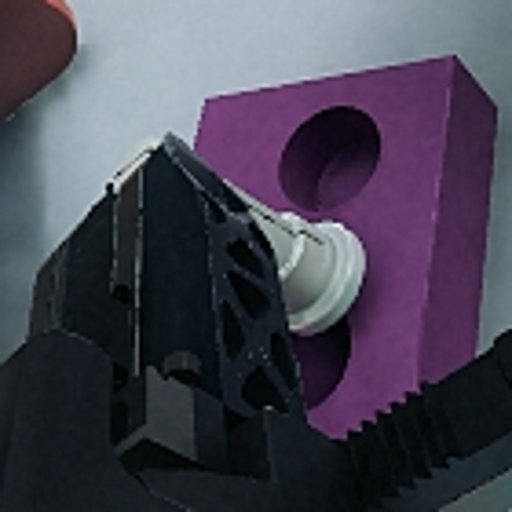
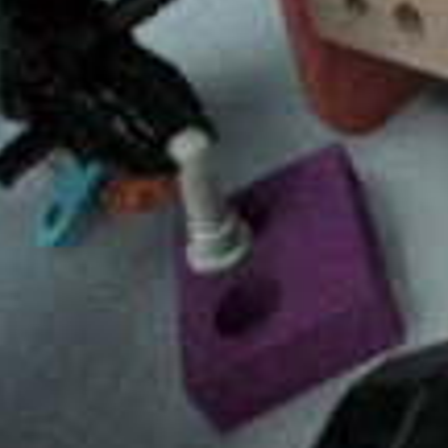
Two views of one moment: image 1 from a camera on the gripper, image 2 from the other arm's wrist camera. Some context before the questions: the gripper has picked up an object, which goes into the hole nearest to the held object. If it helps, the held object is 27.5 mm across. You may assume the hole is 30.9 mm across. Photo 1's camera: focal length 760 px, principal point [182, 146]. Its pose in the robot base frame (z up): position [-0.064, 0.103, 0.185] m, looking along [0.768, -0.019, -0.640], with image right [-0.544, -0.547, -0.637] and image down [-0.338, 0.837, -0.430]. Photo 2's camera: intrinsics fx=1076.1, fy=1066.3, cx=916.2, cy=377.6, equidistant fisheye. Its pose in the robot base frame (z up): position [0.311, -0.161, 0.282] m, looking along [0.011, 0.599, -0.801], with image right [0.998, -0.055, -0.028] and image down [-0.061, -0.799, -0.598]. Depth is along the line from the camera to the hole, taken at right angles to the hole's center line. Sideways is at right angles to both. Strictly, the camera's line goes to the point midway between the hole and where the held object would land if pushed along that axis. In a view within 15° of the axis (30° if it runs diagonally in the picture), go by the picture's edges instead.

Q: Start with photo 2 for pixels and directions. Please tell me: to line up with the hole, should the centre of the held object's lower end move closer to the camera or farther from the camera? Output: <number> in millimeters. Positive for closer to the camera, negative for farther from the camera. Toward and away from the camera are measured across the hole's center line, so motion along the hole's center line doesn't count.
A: -12.8
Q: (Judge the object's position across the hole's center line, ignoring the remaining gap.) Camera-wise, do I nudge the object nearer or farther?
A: farther
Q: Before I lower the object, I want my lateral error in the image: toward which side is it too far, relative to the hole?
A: The left.
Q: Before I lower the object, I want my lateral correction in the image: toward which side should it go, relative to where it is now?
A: The right.
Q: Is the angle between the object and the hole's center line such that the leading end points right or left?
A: Left
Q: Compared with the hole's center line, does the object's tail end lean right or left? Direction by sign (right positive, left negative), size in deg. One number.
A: 12
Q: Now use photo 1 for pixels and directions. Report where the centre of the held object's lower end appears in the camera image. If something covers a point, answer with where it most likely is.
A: [323, 282]
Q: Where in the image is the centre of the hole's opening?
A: [293, 347]
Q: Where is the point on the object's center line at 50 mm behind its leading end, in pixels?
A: [162, 183]
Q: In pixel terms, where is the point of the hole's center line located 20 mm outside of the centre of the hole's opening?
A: [245, 324]
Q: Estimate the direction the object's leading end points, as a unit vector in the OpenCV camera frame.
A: [0.76, 0.50, 0.41]
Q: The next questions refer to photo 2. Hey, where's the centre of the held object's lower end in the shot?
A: [221, 251]
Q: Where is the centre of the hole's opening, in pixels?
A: [238, 226]
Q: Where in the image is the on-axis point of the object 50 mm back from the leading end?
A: [193, 157]
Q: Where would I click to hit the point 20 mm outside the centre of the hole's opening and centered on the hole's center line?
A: [216, 191]
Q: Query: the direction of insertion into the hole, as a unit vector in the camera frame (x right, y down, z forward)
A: [0.03, 0.60, 0.80]
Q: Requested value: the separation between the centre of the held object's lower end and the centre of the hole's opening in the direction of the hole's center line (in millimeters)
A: 3.0 mm
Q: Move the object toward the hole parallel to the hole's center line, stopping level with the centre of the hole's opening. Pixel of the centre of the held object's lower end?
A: [225, 256]
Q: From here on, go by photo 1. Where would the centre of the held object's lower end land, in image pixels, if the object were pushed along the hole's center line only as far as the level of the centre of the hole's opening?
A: [330, 286]
